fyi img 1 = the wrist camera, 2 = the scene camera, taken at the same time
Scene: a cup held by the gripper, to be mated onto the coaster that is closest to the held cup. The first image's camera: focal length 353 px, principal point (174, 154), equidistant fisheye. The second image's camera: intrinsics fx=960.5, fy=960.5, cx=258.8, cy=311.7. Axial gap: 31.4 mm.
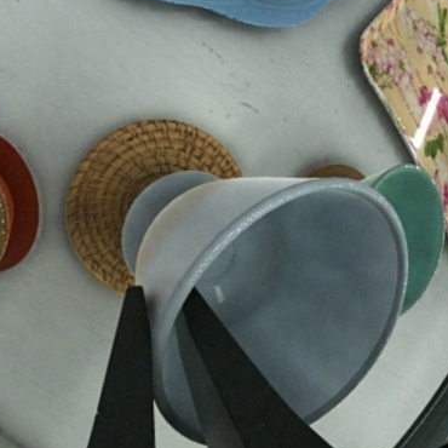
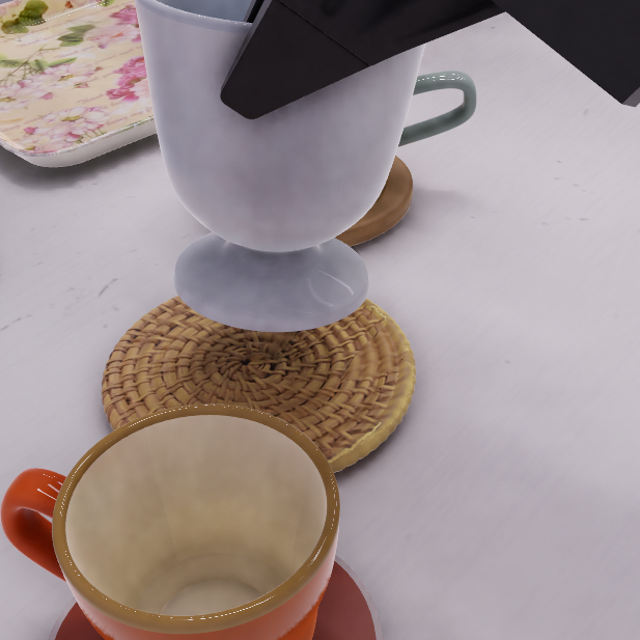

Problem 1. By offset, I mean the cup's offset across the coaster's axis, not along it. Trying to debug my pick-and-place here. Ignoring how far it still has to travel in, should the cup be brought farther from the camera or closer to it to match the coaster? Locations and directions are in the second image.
Closer

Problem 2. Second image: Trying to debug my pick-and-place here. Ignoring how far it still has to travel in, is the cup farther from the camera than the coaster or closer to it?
Farther

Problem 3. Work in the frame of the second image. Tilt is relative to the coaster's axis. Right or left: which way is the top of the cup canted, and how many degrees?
Right, 6 degrees

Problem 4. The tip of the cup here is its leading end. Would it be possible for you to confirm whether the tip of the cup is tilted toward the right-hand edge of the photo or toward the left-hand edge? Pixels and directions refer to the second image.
It is tilted toward the left-hand edge.

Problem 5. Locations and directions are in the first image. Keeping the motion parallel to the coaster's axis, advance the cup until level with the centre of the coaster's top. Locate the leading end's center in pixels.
(173, 225)

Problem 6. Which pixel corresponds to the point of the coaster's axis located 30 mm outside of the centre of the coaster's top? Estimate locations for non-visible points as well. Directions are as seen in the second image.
(251, 293)

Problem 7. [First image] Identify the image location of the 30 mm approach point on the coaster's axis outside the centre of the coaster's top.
(174, 223)

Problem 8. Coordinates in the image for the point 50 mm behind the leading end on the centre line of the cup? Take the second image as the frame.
(277, 136)

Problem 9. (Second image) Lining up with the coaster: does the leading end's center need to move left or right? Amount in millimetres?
left, 7.1 mm

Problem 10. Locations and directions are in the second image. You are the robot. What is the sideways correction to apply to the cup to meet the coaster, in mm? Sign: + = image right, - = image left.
-7.1 mm

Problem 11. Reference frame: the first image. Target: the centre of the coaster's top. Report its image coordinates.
(162, 214)

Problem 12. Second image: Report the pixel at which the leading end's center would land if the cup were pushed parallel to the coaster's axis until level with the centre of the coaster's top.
(276, 350)

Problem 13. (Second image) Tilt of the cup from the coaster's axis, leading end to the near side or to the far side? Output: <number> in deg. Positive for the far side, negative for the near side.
-5

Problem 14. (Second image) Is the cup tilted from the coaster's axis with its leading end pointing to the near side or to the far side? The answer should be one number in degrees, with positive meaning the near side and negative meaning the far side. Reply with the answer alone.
5

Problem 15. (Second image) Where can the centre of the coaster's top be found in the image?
(257, 362)

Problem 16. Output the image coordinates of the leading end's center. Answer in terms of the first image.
(187, 236)

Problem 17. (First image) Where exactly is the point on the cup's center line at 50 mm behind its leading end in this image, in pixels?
(234, 275)

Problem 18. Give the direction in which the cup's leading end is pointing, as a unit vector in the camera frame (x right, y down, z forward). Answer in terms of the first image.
[-0.31, -0.08, 0.95]

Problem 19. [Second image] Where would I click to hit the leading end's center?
(271, 277)

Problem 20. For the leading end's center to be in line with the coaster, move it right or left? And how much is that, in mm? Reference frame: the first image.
left, 6.6 mm

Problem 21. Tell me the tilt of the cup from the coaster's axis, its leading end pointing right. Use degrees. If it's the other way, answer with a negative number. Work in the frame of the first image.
-5

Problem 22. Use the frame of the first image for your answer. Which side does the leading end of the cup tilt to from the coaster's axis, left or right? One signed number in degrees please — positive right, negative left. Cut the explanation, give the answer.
-5
